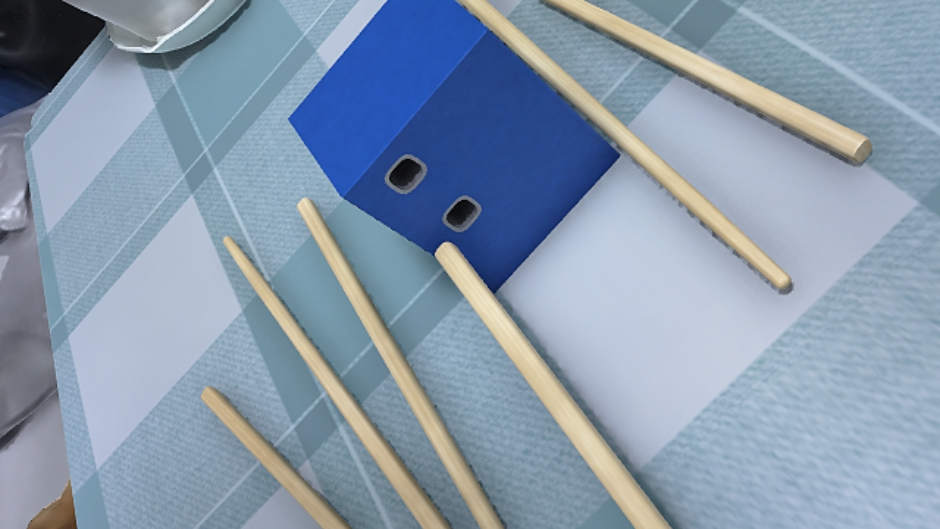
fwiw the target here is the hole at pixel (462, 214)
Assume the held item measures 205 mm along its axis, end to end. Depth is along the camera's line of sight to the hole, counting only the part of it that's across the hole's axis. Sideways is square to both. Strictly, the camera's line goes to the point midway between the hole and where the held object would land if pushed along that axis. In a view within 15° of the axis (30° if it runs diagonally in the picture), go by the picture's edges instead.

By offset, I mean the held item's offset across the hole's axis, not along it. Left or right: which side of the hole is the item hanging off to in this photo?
left
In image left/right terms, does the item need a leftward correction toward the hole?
No
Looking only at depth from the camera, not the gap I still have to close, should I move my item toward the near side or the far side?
Toward the near side.
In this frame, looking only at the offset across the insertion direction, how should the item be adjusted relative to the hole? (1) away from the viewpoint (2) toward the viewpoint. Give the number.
2
